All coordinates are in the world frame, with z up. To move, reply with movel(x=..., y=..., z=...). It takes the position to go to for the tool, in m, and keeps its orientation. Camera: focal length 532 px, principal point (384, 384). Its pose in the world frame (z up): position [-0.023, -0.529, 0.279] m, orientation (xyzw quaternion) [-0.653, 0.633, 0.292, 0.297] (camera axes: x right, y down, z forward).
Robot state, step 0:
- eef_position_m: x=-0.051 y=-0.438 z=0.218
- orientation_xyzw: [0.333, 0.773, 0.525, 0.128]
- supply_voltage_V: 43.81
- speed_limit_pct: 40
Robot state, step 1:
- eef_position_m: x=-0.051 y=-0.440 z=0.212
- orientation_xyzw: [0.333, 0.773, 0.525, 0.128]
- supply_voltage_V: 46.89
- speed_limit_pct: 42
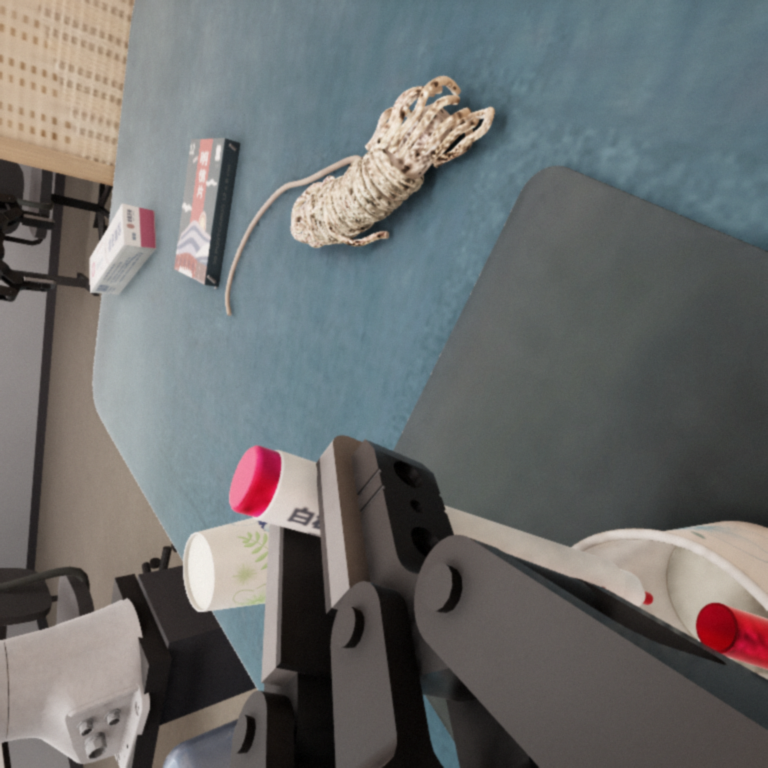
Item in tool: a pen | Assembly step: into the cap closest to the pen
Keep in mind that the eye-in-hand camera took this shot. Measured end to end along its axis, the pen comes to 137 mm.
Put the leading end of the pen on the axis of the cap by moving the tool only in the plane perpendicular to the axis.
movel(x=-0.053, y=-0.438, z=0.212)

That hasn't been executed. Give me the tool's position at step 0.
x=-0.051 y=-0.438 z=0.218

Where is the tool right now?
x=-0.051 y=-0.440 z=0.212

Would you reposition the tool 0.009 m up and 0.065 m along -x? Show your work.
Now at x=-0.051 y=-0.440 z=0.212
Move by x=-0.065 y=0.000 z=0.009
x: -0.051 - 0.065 = -0.116
y: -0.440 + 0.000 = -0.440
z: 0.212 + 0.009 = 0.221
Final answer: movel(x=-0.116, y=-0.440, z=0.221)
